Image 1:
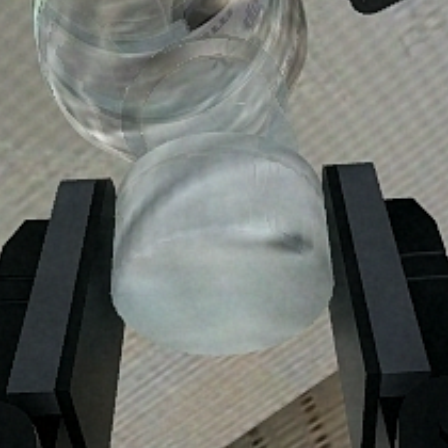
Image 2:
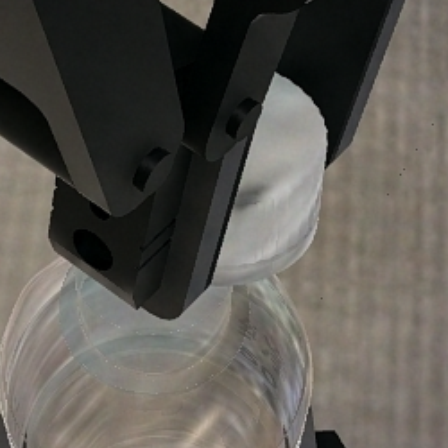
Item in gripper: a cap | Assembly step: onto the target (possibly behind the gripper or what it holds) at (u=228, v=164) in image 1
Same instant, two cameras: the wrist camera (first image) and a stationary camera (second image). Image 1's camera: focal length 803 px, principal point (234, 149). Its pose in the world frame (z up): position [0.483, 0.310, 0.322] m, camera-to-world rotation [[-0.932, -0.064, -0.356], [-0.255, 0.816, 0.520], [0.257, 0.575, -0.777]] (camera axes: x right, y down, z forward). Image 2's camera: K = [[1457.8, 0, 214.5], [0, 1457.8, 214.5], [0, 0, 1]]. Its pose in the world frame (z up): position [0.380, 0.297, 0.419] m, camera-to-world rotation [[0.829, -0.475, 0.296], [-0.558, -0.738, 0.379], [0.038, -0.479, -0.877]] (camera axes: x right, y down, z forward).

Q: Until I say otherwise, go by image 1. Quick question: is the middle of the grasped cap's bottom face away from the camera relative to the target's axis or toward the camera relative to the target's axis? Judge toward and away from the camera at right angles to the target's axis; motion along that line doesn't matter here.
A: Toward

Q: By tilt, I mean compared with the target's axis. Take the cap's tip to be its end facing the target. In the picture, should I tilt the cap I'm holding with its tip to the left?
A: Yes

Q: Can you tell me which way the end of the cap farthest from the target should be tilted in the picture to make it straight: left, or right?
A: Right

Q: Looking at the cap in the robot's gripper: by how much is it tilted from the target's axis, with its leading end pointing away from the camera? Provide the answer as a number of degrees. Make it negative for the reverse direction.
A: -5.5

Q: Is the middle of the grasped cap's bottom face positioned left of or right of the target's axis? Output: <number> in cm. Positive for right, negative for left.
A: -0.37

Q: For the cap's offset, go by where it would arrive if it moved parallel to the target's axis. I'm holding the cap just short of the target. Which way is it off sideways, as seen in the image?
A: Left.

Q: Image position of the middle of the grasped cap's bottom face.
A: (220, 206)

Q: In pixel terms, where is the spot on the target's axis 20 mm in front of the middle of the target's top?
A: (262, 243)

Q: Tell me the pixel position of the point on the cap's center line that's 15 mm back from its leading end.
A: (224, 292)

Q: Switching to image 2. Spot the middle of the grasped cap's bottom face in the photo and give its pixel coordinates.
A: (212, 207)

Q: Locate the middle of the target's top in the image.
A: (154, 261)

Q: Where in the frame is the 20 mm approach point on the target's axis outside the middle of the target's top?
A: (154, 198)

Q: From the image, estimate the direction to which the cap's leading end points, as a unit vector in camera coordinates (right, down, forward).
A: [-0.05, 0.69, 0.72]

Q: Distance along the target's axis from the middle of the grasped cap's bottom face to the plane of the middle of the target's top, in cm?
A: 1.72 cm

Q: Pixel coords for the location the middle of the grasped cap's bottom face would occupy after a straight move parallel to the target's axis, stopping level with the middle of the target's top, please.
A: (208, 260)

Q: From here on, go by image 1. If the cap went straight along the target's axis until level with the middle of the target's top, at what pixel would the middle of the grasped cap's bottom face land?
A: (195, 140)

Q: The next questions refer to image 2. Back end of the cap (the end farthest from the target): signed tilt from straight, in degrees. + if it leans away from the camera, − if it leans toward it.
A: 15.3°

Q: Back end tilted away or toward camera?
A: away
